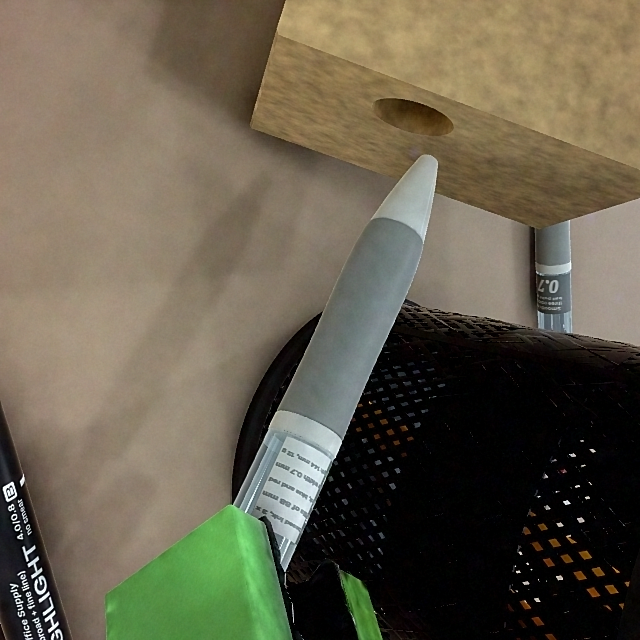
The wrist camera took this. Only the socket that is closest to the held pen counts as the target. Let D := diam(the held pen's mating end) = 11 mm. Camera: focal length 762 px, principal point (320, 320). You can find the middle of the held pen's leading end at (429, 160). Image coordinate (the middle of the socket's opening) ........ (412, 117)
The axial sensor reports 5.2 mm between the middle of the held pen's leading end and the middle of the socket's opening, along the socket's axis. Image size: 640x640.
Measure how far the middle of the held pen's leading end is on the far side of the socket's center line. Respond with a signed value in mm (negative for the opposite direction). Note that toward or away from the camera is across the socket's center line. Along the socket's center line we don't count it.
3
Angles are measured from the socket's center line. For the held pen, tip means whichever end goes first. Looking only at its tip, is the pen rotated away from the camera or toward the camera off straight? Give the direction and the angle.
Away from the camera, 16°
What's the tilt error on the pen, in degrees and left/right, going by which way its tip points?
7° right
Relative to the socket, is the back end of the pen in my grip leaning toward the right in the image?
No
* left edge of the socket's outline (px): (371, 106)
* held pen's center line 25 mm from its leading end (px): (373, 283)
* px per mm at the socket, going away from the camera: 2.2
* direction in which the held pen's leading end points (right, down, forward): [0.40, -0.85, 0.34]
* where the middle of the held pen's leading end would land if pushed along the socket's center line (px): (437, 131)
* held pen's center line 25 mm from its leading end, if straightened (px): (387, 300)
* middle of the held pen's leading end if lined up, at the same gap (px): (403, 146)
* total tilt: 18°
